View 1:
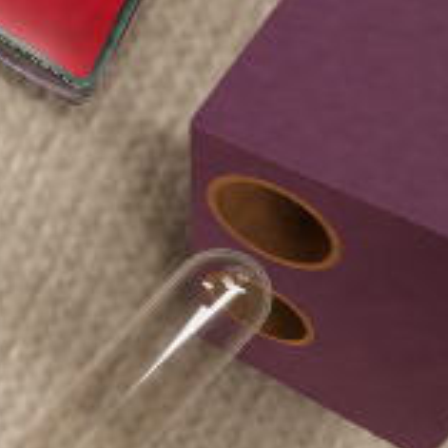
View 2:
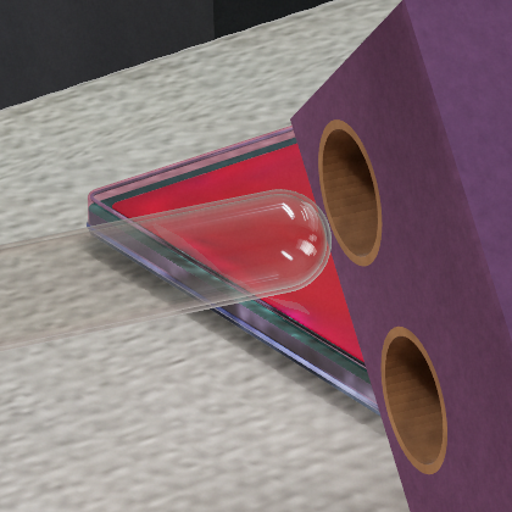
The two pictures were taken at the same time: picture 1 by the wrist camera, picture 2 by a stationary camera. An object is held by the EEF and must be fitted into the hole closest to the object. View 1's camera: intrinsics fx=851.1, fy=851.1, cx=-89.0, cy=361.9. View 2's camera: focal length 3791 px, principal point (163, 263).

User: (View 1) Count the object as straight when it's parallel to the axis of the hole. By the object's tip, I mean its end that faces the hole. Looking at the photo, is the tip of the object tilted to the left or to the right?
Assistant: To the right.
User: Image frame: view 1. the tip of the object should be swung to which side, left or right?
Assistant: left
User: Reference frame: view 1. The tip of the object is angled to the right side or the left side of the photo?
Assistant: It is angled to the right side.
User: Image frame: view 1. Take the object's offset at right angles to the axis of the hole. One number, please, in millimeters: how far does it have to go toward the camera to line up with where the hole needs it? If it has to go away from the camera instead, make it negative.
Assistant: +6.3 mm
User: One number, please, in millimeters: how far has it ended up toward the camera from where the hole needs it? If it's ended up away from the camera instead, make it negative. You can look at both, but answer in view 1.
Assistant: -6.3 mm
